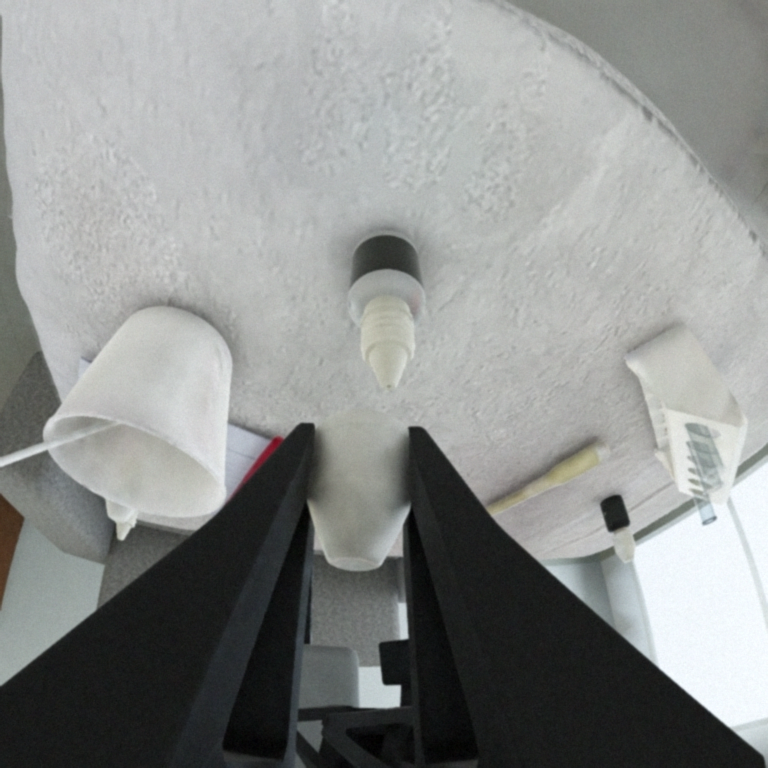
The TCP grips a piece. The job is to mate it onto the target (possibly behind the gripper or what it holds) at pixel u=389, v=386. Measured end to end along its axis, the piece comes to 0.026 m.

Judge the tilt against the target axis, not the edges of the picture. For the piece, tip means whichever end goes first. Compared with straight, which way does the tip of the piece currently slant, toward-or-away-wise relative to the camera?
Away from the camera

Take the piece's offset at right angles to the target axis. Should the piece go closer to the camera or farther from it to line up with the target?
Farther

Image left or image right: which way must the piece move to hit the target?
Image right

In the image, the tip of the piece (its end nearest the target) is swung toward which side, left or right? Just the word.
right

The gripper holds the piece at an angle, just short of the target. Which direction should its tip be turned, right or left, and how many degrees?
Left, 4 degrees
